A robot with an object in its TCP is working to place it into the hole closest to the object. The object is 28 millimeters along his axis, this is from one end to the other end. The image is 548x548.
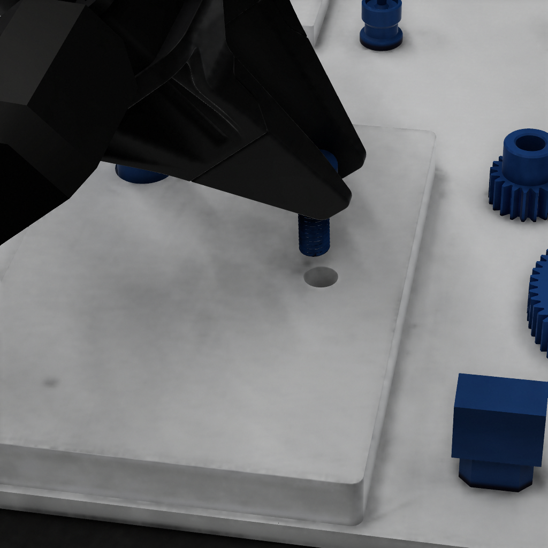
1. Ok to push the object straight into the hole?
Not yet. Tilt the object's top 4° away from the camera, pivoting on its leading end. Move the object 2 mm right and 3 mm towards the camera. Then guide it straight in.
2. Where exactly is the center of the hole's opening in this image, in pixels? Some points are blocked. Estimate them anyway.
(320, 276)
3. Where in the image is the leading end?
(314, 247)
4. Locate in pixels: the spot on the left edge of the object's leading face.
(298, 247)
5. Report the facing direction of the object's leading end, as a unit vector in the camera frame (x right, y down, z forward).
[0.03, 0.75, 0.66]
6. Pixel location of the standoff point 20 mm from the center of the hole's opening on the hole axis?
(320, 214)
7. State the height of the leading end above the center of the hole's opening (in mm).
7 mm
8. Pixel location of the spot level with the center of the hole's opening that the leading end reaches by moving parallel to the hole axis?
(314, 268)
